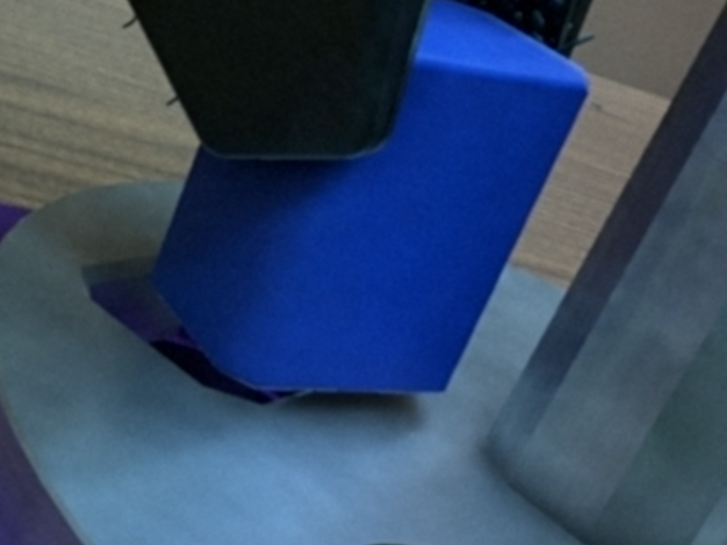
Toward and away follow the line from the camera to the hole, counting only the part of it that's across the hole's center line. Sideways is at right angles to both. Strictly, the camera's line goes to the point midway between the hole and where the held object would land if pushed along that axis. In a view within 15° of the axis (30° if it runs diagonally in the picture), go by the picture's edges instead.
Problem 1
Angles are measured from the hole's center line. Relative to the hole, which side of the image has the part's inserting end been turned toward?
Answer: Right

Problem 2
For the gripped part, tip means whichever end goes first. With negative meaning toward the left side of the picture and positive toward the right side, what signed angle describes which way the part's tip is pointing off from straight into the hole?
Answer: +2.3°

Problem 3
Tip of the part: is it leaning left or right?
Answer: Right.

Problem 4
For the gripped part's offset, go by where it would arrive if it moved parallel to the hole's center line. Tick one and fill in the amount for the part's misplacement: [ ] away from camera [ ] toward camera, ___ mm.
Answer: Toward camera, 3 mm

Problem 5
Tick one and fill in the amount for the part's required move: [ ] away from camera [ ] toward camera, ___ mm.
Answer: Away from camera, 3 mm

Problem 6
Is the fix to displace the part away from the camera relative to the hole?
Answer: Yes

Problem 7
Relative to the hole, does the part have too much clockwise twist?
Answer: Yes.

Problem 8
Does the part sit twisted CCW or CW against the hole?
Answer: It sits twisted 23.2° CW.

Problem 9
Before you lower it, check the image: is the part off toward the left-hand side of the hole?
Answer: No

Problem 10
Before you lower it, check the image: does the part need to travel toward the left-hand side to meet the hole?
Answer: Yes

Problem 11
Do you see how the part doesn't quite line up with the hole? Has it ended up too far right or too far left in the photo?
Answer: It's ended up too far right.

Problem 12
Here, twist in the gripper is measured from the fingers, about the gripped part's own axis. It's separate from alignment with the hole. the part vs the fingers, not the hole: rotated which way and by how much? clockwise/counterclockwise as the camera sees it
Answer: clockwise, 24.2°

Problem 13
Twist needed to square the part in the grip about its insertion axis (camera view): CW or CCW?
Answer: CCW

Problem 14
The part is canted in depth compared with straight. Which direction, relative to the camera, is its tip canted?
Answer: Away from the camera

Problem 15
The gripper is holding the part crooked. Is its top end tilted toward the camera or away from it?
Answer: toward
